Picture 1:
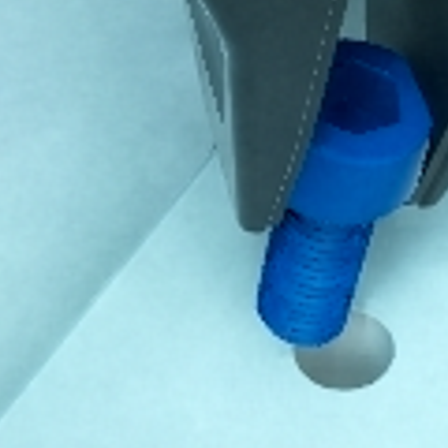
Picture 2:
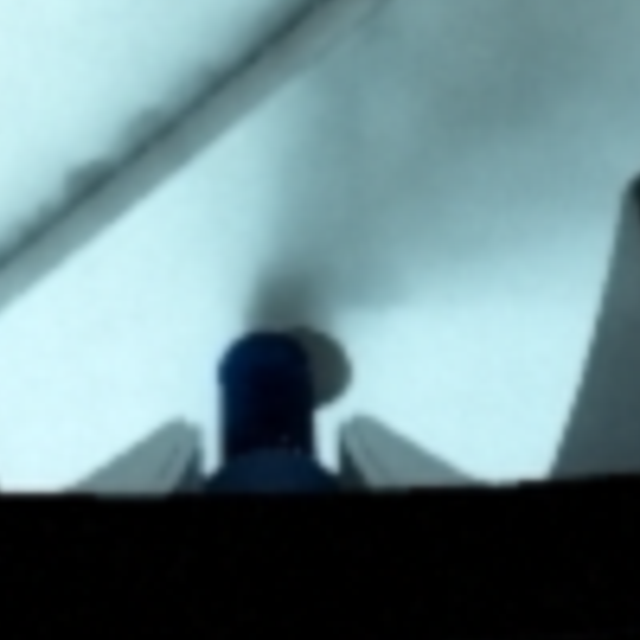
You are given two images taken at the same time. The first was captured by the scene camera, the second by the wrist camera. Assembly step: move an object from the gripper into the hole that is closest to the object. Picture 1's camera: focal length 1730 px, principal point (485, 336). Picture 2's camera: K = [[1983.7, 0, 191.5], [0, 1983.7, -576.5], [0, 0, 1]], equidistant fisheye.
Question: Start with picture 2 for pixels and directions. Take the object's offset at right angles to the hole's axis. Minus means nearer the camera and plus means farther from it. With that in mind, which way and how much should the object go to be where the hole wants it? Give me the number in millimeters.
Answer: +2 mm
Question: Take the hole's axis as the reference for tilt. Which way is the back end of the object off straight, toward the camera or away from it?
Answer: Away from the camera, by 3°.
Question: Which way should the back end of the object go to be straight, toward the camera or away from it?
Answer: Toward the camera, by 3°.
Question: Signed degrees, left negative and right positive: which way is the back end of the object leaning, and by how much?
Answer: +8°
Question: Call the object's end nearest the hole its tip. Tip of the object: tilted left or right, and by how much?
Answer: Left by 8°
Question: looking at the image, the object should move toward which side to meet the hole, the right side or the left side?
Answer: the right side
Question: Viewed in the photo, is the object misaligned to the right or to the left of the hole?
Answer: Left
